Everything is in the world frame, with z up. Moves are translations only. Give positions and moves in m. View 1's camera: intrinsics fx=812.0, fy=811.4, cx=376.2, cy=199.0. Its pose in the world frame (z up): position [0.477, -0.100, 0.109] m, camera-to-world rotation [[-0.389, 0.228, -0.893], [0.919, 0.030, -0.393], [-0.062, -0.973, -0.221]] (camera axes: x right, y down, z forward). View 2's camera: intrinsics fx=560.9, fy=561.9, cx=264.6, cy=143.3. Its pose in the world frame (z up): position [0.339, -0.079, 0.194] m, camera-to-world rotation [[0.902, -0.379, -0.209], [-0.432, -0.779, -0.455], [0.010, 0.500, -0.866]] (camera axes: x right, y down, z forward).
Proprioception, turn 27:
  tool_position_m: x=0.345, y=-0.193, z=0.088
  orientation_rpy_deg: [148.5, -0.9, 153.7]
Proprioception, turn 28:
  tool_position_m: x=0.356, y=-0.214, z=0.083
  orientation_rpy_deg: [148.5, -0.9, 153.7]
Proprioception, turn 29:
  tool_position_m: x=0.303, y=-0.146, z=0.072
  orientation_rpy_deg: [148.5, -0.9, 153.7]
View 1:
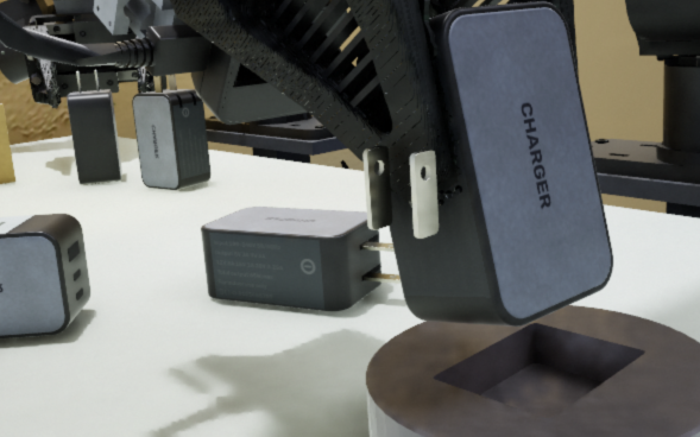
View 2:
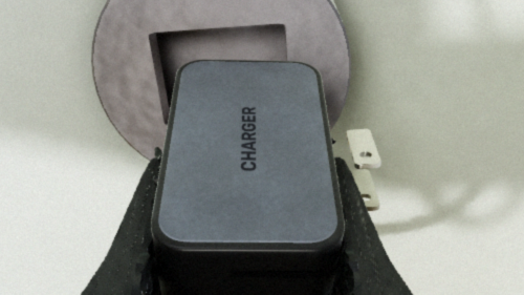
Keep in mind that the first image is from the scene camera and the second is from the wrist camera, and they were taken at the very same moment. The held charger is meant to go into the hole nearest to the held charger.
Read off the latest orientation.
[148.5, -0.9, 153.7]

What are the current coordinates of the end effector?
x=0.303, y=-0.146, z=0.072

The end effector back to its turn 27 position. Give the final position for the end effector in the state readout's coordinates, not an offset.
x=0.345, y=-0.193, z=0.088

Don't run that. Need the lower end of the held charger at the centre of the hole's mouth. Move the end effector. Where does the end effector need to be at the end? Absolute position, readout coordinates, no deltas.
x=0.295, y=-0.142, z=0.055
